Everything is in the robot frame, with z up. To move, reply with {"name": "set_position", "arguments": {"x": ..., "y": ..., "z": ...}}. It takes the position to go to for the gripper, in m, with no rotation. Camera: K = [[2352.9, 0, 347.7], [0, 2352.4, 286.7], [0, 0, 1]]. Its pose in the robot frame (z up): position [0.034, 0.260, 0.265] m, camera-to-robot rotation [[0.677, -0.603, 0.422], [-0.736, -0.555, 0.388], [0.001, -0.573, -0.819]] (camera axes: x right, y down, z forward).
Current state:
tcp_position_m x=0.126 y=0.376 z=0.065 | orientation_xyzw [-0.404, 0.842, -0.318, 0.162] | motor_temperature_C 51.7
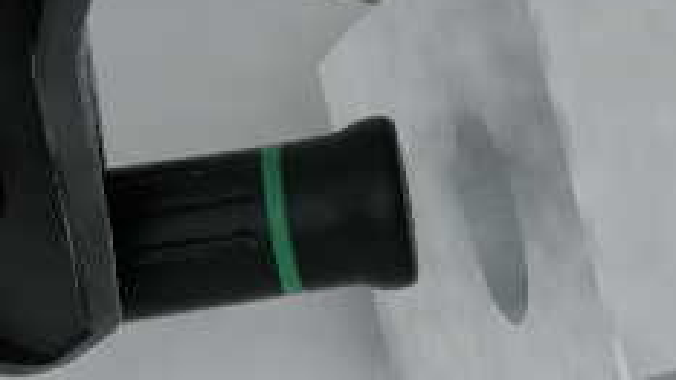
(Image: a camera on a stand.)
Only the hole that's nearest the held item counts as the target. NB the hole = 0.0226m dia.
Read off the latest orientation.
[-0.404, 0.842, -0.318, 0.162]
